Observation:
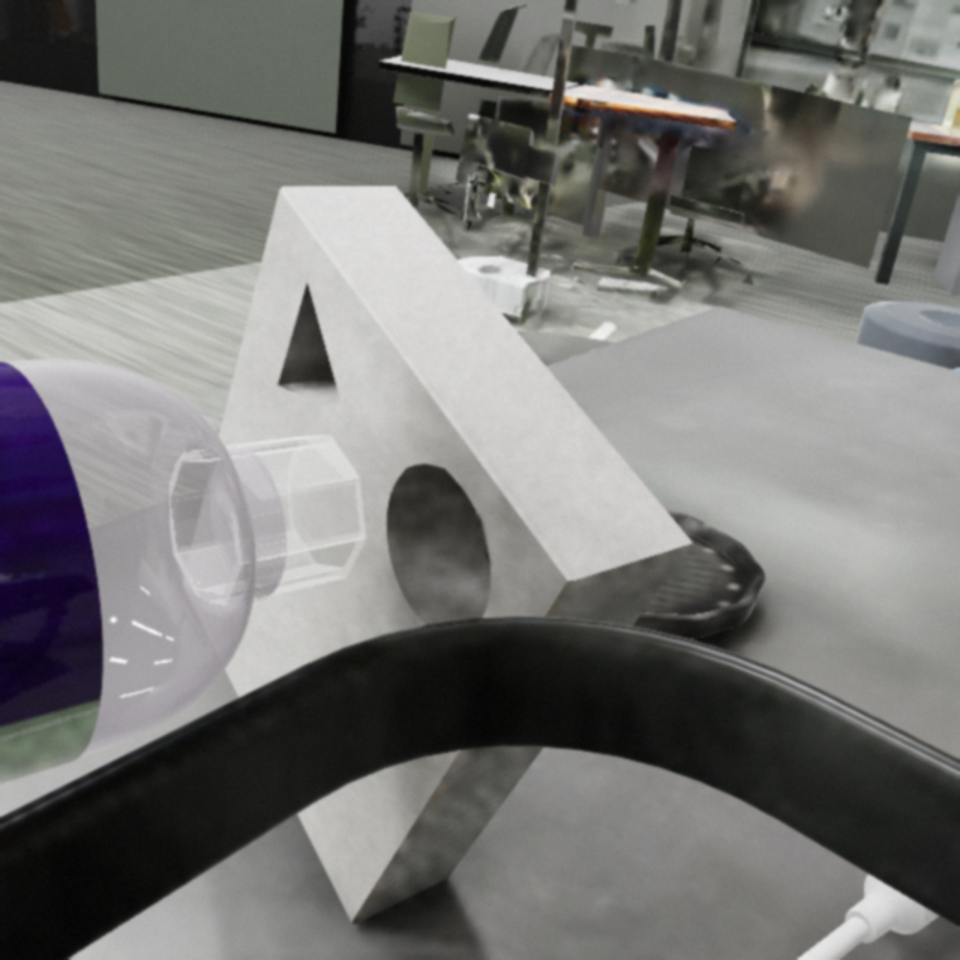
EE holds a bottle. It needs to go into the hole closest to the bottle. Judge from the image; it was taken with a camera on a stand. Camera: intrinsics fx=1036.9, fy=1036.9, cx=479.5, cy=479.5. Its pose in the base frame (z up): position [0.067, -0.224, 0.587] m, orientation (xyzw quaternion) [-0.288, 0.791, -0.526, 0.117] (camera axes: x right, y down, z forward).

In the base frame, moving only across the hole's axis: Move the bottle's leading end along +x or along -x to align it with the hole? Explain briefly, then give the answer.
Move down in the image ≈ 10.0 mm, along [-0.52, 0.16, -0.84]
Move farther from the camera ≈ -5.3 mm, along [0.80, -0.24, -0.54]
x: 10.0 × -0.52 + -5.3 × 0.8 = -9.4 mm
So: -x

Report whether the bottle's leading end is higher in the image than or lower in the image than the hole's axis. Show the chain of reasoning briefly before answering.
Leading end at (323, 506), hole at (435, 550)
Gap along the axis ≈ 13.5 mm
Pushed straight in, it lands at (401, 489)
Its miss has a component of 67.0 px up in the image
Scale that way ≈ 6.71 px/mm
Offset = 67.0 / 6.71 = 10.0 mm
So: higher

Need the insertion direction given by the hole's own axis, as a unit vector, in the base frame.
[-0.29, -0.96, 0.00]

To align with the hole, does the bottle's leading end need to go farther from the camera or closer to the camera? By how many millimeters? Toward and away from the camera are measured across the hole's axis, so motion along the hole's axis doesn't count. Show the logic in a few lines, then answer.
Leading end at (323, 506), hole at (435, 550)
Gap along the axis ≈ 13.5 mm
Pushed straight in, it lands at (401, 489)
Its miss has a component of 19.3 px farther from the camera
Scale that way ≈ 3.62 px/mm
Offset = 19.3 / 3.62 = 5.3 mm
So: 5.3 mm closer

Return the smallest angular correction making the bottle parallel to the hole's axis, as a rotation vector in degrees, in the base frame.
[-3, 1, -2]

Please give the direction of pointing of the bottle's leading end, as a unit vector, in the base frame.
[-0.25, -0.97, -0.06]

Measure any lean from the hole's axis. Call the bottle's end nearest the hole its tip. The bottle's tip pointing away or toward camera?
away

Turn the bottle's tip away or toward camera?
toward

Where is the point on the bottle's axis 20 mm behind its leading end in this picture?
(193, 529)

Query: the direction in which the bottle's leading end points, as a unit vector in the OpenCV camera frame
[0.75, -0.14, 0.64]

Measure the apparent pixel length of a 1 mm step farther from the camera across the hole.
3.7

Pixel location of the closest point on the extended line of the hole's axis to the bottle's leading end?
(356, 570)

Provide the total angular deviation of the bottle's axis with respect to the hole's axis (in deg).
4
